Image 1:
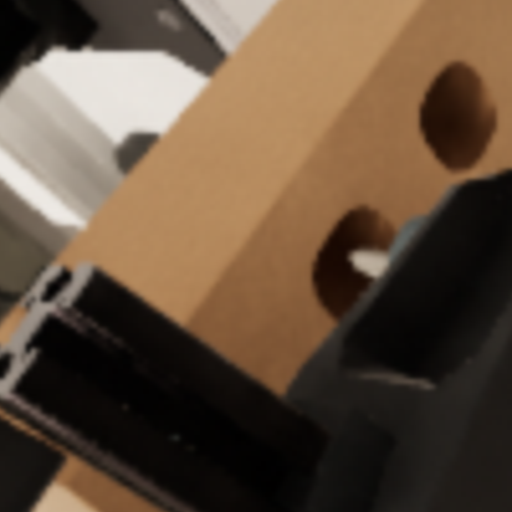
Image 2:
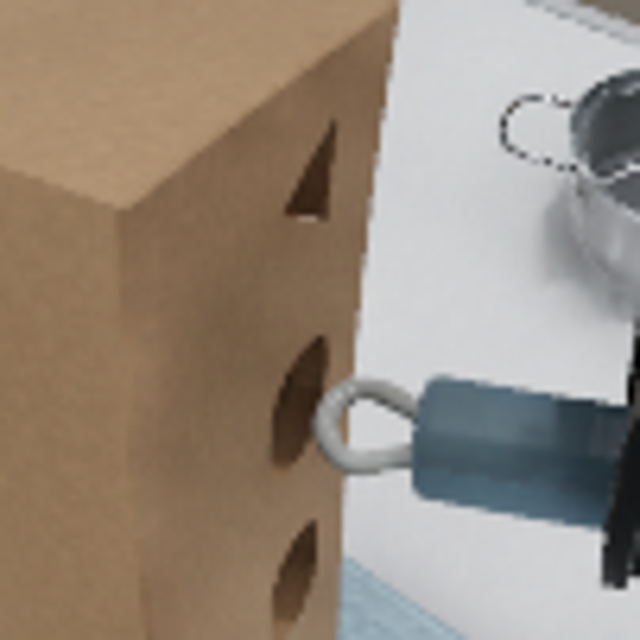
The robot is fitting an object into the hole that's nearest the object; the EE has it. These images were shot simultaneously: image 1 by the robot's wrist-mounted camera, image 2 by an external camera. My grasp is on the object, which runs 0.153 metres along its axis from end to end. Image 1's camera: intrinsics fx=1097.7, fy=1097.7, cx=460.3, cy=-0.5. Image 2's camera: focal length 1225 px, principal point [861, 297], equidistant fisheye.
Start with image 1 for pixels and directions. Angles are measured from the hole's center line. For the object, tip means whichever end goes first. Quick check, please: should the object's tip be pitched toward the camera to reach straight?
Yes
